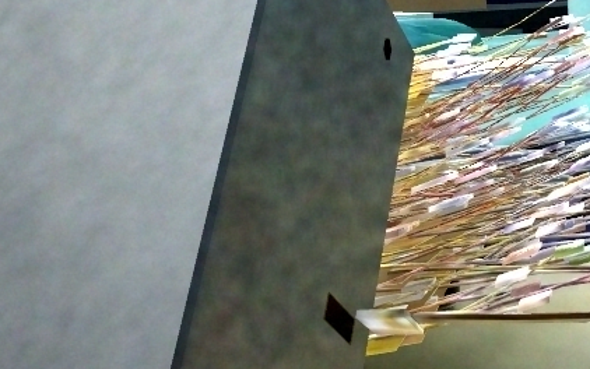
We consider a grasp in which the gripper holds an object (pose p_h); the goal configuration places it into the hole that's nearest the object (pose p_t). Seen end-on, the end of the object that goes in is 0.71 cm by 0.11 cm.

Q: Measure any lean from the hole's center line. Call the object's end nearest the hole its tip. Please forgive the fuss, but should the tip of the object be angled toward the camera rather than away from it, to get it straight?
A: Yes
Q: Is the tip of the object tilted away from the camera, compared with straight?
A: Yes
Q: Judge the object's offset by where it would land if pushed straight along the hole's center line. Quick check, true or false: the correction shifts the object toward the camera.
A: True
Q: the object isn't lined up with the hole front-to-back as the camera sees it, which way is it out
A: back, away from the camera
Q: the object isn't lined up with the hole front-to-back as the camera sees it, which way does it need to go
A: forward, toward the camera
